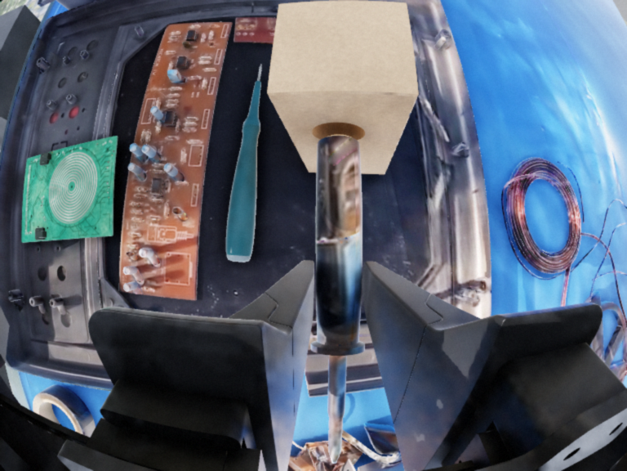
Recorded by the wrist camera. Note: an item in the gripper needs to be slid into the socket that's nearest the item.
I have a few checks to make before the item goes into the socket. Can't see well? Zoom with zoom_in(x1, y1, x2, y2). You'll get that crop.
zoom_in(190, 110, 440, 360)
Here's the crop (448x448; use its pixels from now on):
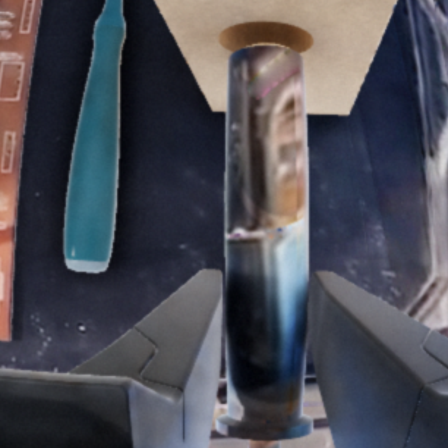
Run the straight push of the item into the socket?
Not yet. Swing the item's back end 2° left and 6° away from the camera, pivoting on its leading end. Then push it straight in.
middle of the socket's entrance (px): [265, 40]
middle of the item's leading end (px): [265, 56]
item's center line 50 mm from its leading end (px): [266, 282]
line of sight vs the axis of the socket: 68°
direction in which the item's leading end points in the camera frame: [0.01, -0.99, 0.16]
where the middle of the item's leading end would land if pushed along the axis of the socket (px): [265, 42]
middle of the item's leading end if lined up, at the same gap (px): [265, 55]
